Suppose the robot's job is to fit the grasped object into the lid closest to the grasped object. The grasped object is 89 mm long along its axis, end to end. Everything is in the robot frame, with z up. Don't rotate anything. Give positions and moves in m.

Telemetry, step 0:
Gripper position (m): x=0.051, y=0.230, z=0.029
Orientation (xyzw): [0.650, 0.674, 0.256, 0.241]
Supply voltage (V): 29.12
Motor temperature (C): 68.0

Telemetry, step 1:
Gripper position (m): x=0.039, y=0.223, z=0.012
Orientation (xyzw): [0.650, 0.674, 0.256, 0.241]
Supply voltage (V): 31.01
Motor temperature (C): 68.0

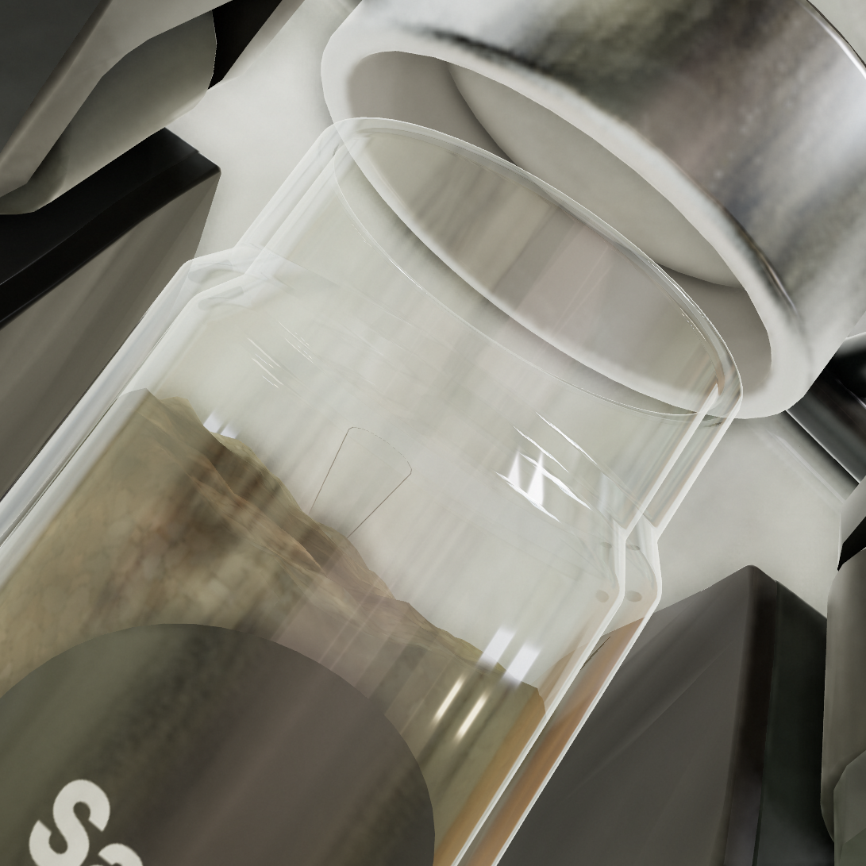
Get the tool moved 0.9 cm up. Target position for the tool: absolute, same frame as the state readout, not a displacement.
x=0.039, y=0.223, z=0.021

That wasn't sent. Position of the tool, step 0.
x=0.051, y=0.230, z=0.029
